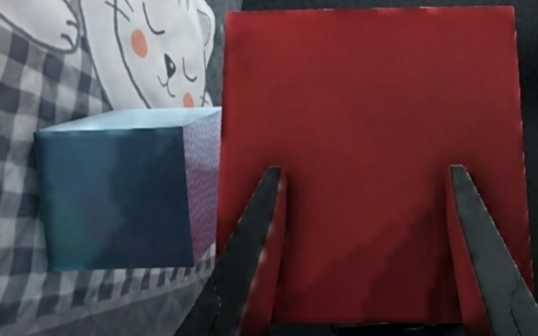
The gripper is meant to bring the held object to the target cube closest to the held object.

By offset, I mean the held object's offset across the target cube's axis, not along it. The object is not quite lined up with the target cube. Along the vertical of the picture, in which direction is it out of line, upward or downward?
Upward
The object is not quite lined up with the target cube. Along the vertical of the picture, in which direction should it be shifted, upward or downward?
Downward
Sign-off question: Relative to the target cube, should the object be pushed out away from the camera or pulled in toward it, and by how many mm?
Out away from the camera, 16.6 mm
